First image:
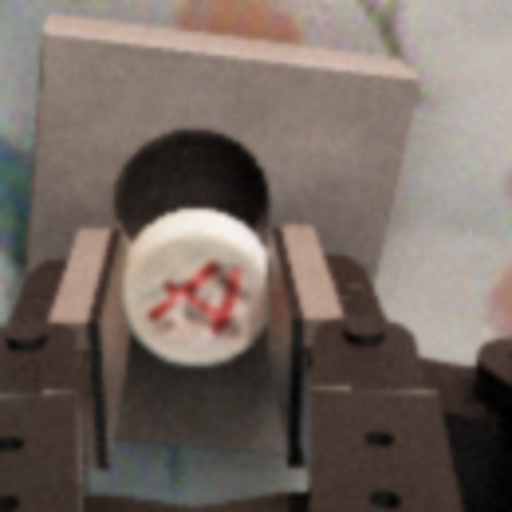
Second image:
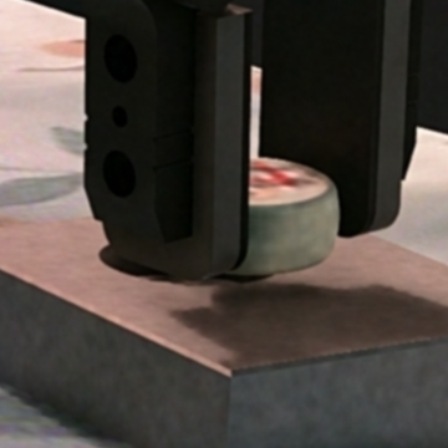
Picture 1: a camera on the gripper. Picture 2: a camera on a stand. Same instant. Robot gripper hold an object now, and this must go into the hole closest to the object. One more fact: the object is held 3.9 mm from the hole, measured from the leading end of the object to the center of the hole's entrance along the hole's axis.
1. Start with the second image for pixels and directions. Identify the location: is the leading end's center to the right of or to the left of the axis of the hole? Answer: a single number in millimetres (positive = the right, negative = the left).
7.9
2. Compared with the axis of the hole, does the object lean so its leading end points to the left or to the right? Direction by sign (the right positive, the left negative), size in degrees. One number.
1
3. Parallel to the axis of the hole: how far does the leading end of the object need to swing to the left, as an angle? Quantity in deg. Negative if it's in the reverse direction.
1
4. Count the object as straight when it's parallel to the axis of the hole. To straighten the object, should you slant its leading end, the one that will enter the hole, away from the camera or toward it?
toward
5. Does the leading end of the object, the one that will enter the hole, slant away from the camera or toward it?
away
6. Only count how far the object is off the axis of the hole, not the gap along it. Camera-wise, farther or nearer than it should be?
Nearer
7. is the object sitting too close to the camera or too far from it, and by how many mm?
too close to the camera, 7.2 mm
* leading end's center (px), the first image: x=197, y=275
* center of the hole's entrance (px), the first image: x=191, y=206
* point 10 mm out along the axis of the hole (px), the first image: x=194, y=227
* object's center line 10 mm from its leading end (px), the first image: x=196, y=302
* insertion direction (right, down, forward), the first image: [-0.05, -0.39, 0.92]
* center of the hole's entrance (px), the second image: x=190, y=259
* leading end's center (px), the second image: x=248, y=249
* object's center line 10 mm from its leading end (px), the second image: x=251, y=181
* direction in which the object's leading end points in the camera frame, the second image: [-0.06, 0.95, 0.30]
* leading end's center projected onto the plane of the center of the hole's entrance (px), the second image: x=246, y=276
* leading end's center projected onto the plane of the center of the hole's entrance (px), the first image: x=195, y=266
